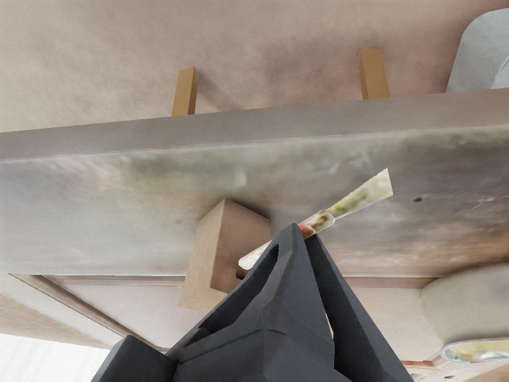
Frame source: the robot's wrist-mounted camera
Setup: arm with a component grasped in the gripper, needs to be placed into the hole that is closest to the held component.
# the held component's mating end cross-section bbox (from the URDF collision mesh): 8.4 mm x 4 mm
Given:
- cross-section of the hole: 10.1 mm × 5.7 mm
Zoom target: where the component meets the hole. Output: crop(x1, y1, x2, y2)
crop(180, 220, 280, 320)
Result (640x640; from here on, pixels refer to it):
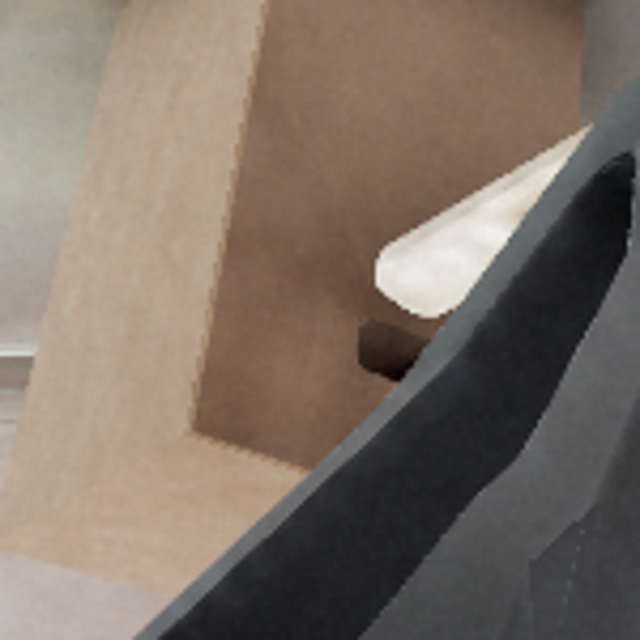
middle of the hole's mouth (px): [398, 355]
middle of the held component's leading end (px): [398, 288]
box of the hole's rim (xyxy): [357, 318, 439, 391]
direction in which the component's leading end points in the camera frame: [-0.58, 0.49, 0.66]
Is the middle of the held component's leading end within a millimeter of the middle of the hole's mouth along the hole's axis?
no
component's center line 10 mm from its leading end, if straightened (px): [457, 254]
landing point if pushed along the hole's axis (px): [354, 314]
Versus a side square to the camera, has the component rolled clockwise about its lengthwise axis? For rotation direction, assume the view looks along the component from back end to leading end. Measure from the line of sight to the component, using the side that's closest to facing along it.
no
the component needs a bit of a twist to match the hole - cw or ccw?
ccw
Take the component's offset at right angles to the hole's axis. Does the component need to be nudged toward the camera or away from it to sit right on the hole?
Away from it
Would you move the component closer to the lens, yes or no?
No
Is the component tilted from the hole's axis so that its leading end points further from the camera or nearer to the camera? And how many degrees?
2° further
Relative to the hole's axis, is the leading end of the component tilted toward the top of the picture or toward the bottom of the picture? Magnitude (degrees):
1° up
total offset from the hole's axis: 6.4 mm
